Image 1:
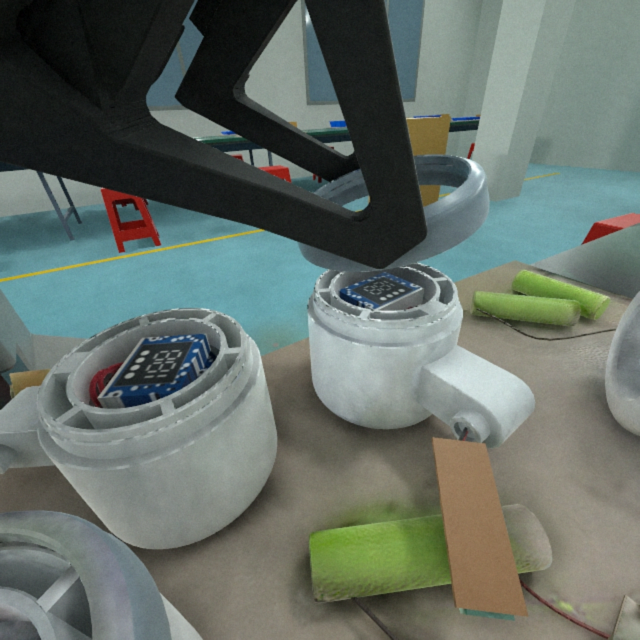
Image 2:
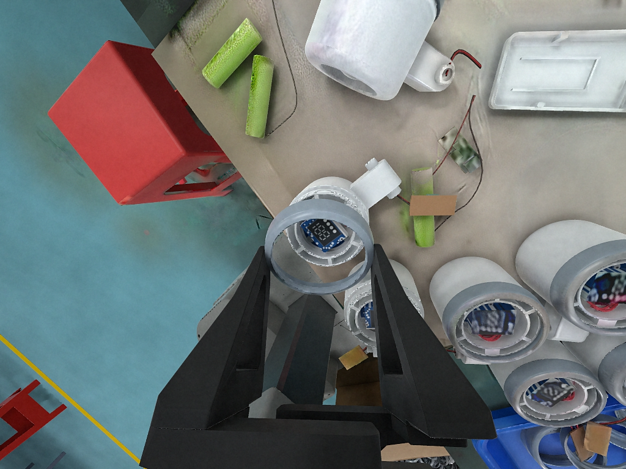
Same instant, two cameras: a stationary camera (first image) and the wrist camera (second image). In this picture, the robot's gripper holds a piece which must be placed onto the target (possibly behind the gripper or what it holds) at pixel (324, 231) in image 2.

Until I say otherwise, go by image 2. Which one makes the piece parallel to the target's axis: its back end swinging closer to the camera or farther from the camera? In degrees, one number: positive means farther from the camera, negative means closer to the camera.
-10.0
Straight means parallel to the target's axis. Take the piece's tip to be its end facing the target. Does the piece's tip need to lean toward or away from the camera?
It needs to lean away from the camera.
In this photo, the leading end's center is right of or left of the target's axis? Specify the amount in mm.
right, 0.7 mm
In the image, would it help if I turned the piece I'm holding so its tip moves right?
Yes
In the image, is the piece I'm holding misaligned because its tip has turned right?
No
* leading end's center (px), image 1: (385, 221)
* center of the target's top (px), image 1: (383, 283)
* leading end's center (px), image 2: (319, 246)
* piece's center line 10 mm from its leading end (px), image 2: (318, 258)
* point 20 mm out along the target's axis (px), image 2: (319, 243)
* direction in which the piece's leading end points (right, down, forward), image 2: [0.05, -0.56, 0.83]
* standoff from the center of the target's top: 23.1 mm
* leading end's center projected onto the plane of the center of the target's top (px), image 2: (324, 232)
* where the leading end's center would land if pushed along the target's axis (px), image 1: (381, 284)
